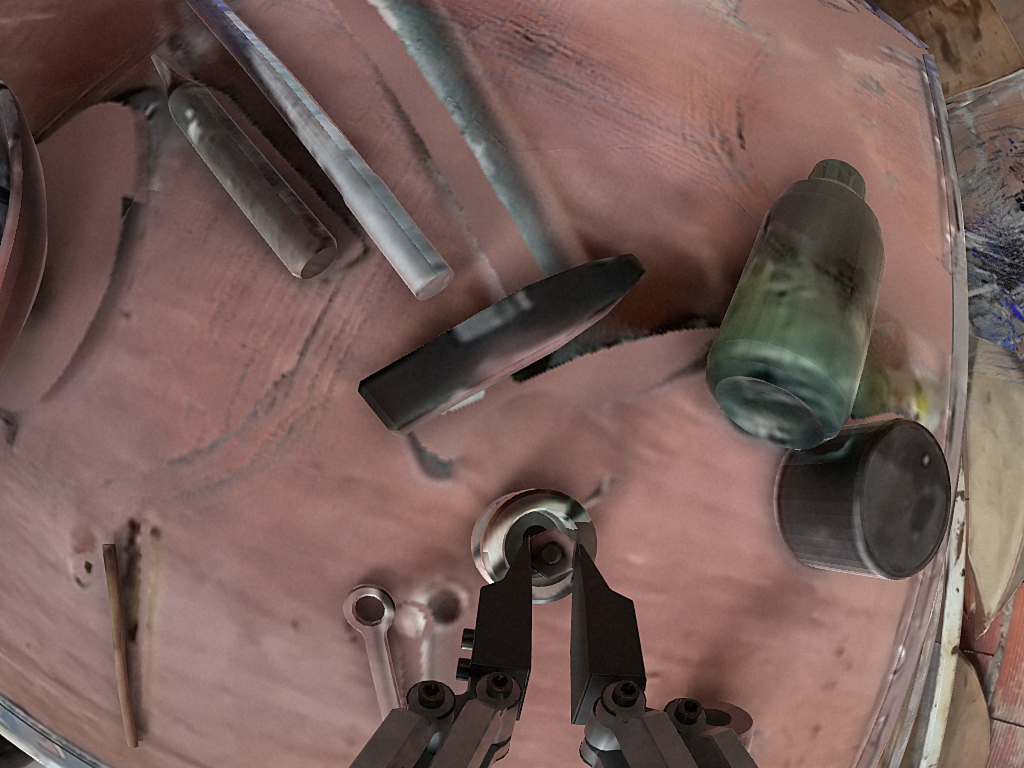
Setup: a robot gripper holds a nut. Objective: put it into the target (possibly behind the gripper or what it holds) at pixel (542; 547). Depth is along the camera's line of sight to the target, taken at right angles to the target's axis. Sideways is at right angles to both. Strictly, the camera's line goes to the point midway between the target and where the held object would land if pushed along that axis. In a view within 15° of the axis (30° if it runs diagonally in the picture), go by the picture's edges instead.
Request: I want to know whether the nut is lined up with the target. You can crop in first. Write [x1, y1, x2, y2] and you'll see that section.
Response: [460, 470, 630, 640]
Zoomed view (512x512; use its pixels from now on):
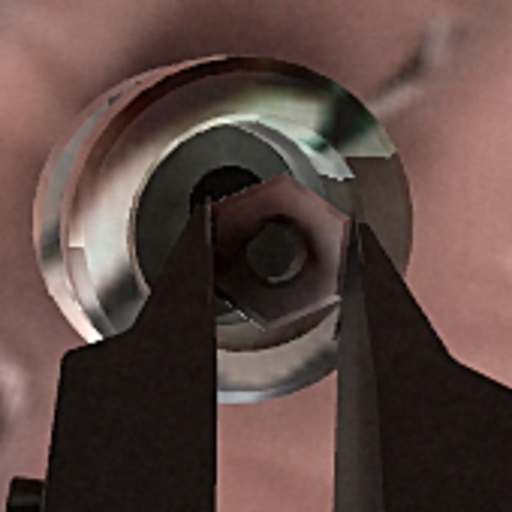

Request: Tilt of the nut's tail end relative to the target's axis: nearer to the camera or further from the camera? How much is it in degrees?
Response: 11° nearer

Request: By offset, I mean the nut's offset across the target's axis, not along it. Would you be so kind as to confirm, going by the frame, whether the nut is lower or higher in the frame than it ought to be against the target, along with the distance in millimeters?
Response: Lower, 1 mm

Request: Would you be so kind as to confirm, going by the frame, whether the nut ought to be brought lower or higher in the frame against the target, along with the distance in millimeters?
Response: Higher, 1 mm

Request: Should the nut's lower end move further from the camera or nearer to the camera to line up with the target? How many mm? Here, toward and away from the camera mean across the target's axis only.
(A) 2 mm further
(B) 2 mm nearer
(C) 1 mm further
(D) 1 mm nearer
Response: B

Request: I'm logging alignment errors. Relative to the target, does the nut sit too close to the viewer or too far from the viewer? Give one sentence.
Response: It sits too far from the viewer.
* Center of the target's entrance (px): (248, 233)
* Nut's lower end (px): (267, 250)
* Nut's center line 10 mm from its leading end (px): (277, 251)
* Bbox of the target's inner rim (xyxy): [130, 116, 362, 348]
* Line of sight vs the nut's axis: 6°
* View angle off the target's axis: 15°
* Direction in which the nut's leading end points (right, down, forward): [-0.03, 0.30, 0.95]
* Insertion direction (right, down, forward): [-0.17, 0.18, 0.97]
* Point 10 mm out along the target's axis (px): (271, 245)

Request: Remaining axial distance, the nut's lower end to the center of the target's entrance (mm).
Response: Hard to tell when looking along the axis: probably 0 to 14 mm. A side view would help.
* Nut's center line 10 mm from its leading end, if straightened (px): (292, 264)
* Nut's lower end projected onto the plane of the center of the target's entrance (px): (257, 245)
